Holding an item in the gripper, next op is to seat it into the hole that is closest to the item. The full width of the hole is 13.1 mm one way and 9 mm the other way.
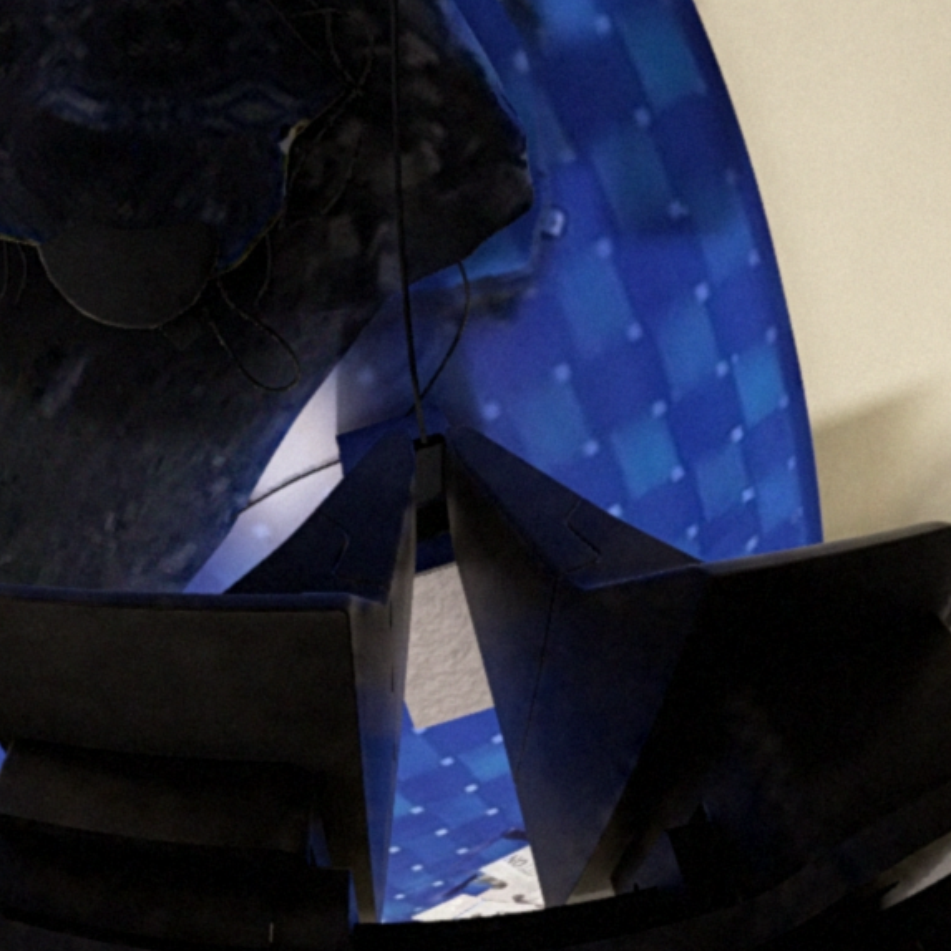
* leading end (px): (429, 495)
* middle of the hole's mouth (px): (433, 518)
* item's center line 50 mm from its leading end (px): (428, 199)
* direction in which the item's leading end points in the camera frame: [0.04, 0.90, 0.43]
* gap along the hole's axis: 4.7 mm
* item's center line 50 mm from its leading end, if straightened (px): (350, 208)
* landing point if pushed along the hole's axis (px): (434, 517)

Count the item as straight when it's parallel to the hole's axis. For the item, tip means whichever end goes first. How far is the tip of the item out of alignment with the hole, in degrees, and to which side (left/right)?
13 degrees, left

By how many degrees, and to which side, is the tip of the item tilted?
13° to the left

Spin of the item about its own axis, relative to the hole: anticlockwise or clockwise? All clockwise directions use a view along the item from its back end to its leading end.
anticlockwise

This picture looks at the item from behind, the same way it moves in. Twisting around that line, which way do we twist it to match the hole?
Clockwise.

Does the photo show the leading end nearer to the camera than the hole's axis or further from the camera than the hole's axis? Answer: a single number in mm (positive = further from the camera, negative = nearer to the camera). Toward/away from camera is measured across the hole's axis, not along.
+0.2

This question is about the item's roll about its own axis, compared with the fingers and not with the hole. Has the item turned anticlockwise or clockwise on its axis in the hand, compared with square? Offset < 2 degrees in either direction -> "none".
anticlockwise

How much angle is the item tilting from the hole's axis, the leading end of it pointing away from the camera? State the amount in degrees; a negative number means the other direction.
+4
